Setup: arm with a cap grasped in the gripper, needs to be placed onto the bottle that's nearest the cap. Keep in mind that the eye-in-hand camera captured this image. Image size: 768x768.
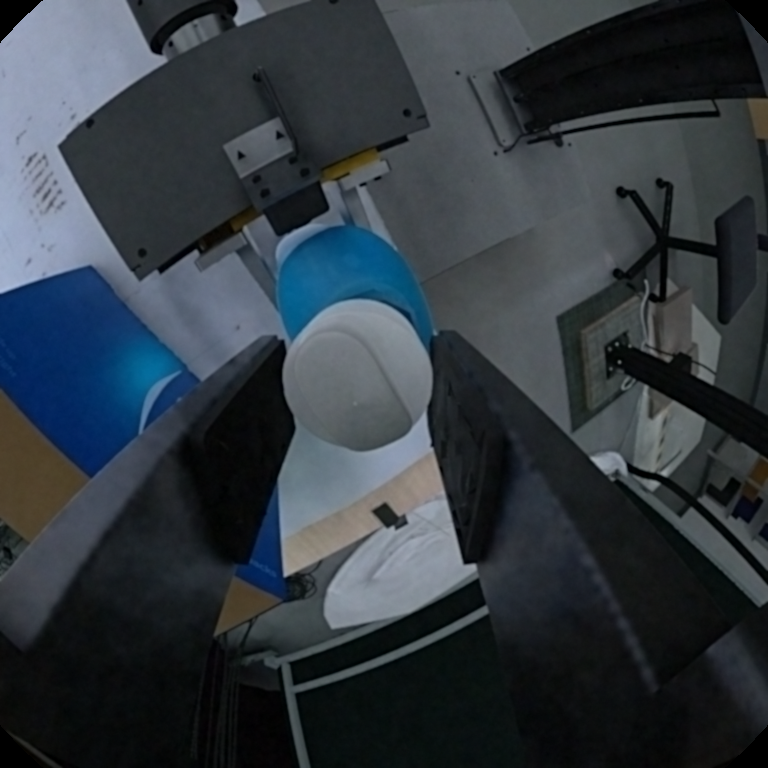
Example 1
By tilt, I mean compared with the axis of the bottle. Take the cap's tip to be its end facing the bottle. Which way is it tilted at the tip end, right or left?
right
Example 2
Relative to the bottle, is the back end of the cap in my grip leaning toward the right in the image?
No
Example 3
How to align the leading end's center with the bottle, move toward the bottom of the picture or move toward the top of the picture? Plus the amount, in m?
0.001 m up
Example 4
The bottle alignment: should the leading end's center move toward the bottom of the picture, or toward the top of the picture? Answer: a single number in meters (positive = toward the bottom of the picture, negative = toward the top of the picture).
-0.001
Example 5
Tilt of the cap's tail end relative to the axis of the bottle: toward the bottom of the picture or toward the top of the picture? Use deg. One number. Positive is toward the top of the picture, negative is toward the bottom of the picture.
+1
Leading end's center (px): x=359, y=361
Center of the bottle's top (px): x=380, y=339
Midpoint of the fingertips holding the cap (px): x=358, y=384
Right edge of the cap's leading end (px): x=421, y=360
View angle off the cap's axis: 19°
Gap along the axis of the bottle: 0.013 m
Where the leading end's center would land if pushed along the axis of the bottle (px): x=349, y=345
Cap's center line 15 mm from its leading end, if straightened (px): x=375, y=384
